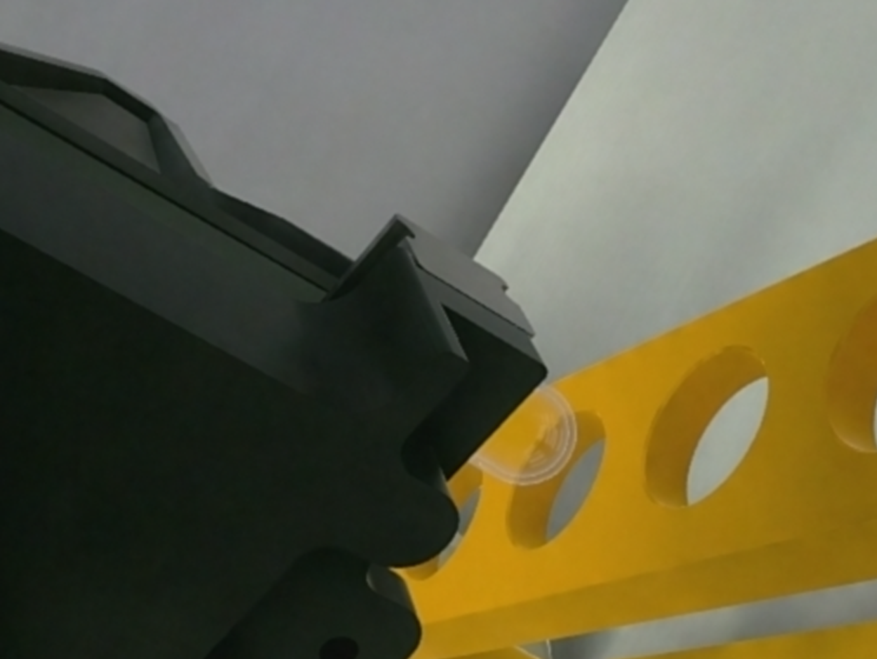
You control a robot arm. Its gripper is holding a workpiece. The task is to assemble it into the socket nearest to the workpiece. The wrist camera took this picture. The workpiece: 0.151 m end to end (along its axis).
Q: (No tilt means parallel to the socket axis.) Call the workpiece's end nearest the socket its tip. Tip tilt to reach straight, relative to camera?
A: 12° toward the camera.
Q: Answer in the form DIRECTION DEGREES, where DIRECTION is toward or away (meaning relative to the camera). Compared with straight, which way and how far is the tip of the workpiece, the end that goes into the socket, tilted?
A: away 12
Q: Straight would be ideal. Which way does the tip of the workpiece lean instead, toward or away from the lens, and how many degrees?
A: Away from the lens, 12°
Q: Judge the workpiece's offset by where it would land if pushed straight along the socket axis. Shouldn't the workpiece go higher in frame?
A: No
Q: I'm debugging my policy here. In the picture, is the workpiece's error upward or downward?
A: Upward
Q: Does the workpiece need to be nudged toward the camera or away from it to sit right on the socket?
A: Away from it
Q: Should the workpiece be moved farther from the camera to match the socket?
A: Yes
